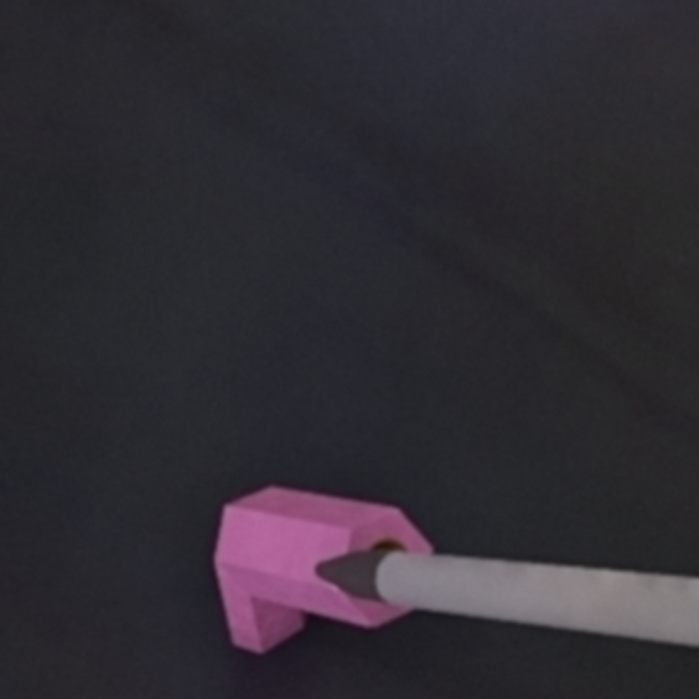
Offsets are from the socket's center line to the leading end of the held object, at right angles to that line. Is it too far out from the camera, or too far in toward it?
Too far in toward the camera, 9.1 mm.
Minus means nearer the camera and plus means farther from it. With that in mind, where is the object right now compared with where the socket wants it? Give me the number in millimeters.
-9.1 mm
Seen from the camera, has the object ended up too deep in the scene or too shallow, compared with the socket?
Too shallow
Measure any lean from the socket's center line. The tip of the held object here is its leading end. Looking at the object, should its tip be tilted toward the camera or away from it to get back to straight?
toward
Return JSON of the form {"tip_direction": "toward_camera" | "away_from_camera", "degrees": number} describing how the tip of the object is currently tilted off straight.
{"tip_direction": "away_from_camera", "degrees": 4}
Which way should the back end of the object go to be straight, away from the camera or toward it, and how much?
Away from the camera, 4 degrees.
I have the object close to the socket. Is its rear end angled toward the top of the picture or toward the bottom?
Top
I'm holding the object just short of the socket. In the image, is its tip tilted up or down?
Down
